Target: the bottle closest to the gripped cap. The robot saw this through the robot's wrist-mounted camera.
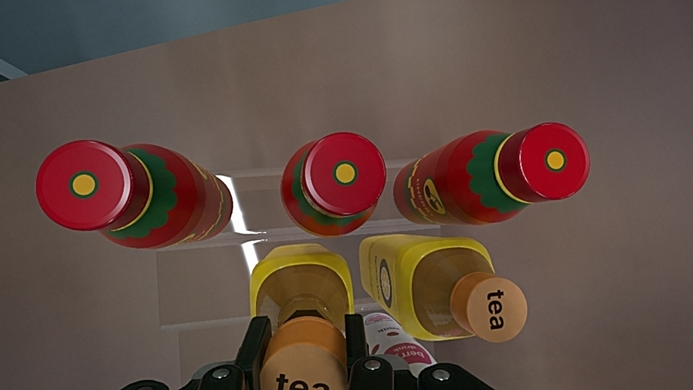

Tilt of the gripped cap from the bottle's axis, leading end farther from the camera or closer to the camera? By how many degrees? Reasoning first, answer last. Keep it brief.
Leading end at (308, 353)
20 mm back along its center line: (303, 385)
If it were straight, that would be at (310, 372)
The difference has a component of 12.4 px farther from the camera
At about 3.07 px/mm, that's 12.4 / 3.07 = 4.0 mm
Its back end leans asin(4.0 / 20) = 12° that way, so its leading end points closer to the camera
So: Closer, 12°

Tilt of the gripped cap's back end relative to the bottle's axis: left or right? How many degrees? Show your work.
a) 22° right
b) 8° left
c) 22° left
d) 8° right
Leading end at (308, 353)
20 mm back along its center line: (303, 385)
If it were straight, that would be at (310, 372)
The difference has a component of 8.4 px left
At about 3.04 px/mm, that's 8.4 / 3.04 = 2.8 mm
Its back end leans asin(2.8 / 20) = 8° that way, so its leading end points right
So: b

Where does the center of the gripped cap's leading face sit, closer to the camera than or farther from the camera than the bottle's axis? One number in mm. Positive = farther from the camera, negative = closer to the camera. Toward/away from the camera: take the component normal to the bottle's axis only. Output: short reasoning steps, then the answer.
Leading end at (308, 353), bottle at (305, 333)
Gap along the axis ≈ 26.9 mm
Pushed straight on, it lands at (306, 334)
Its miss has a component of 0.5 px farther from the camera
Scale that way ≈ 2.27 px/mm
Offset = 0.5 / 2.27 = 0.2 mm
So: +0.2
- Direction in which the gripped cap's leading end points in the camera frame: [-0.01, -0.15, 0.99]
